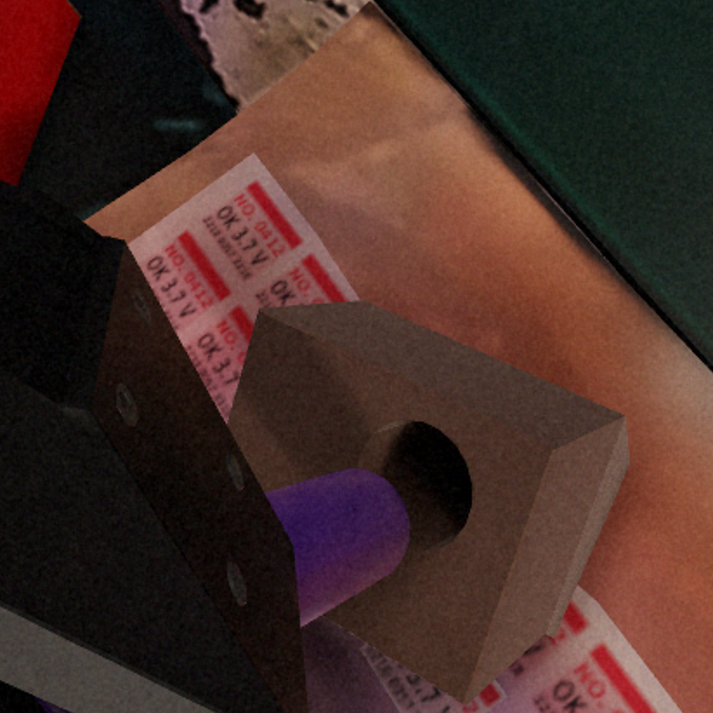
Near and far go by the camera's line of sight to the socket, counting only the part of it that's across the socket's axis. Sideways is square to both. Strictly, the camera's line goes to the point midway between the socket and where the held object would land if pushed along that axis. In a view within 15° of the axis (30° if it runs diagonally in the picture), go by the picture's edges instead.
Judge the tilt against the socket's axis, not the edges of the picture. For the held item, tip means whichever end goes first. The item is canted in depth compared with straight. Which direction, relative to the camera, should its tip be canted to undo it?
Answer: Toward the camera
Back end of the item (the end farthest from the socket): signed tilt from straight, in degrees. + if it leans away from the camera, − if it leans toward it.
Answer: -10°
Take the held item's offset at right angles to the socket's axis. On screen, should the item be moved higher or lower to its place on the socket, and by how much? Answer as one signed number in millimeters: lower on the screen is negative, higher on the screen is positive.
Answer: +2.2 mm
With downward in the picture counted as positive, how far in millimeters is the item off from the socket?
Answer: +2.2 mm
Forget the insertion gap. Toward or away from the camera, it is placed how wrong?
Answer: Too far away from the camera
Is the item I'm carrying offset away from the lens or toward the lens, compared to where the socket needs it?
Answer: It's offset away from the lens.
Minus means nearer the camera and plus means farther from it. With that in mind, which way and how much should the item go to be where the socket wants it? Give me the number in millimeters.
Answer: -6.5 mm
